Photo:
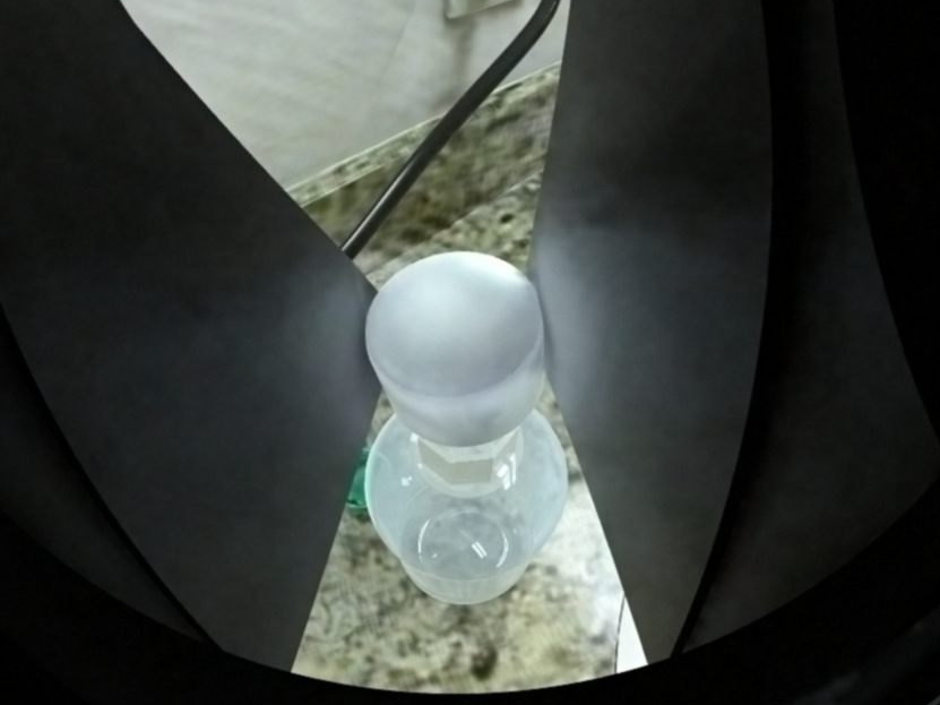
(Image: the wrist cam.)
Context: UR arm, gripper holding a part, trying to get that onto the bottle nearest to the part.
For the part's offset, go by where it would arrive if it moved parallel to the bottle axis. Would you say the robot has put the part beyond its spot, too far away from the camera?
No
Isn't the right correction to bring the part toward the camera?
No
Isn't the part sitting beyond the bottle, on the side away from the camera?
No
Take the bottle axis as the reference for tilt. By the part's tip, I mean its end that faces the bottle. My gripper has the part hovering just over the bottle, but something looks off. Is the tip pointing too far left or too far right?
Too far right.
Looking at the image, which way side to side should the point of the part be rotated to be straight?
Left
